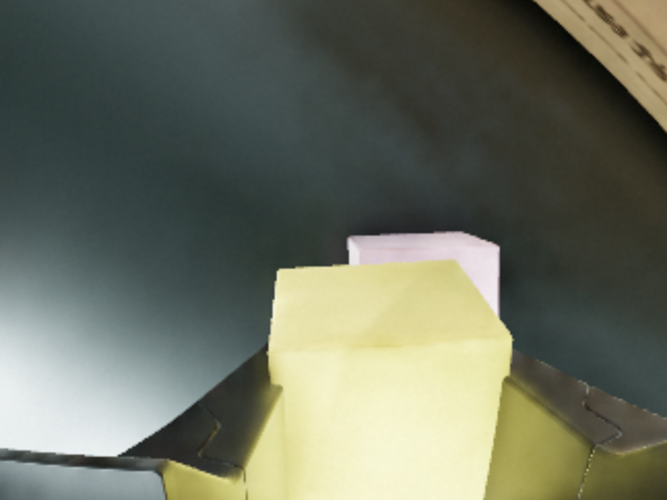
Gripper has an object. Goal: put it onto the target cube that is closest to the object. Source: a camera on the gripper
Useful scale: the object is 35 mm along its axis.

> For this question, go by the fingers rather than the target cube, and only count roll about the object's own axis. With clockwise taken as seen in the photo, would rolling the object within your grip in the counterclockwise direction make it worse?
Yes
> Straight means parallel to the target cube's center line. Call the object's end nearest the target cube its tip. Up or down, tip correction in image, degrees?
Down 10.9°
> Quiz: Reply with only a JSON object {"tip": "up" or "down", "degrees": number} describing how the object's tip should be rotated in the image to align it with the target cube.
{"tip": "down", "degrees": 10.9}
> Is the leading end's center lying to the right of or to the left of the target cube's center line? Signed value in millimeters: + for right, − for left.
-17.6
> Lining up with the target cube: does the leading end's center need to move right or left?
Right
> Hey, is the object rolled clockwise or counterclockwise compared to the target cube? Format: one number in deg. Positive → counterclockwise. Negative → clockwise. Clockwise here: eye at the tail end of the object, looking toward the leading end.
1.1
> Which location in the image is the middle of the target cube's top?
(431, 318)
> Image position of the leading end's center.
(369, 343)
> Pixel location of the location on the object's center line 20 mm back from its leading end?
(381, 394)
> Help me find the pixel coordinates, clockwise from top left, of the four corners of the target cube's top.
(358, 249), (500, 243), (497, 382), (361, 391)
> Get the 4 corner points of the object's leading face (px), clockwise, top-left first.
(277, 267), (456, 257), (450, 407), (289, 418)
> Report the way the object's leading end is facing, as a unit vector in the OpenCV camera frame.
[0.03, -0.31, 0.95]
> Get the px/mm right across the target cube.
4.0
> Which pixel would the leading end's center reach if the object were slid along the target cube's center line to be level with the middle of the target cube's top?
(359, 318)
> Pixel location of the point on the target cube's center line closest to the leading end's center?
(453, 343)
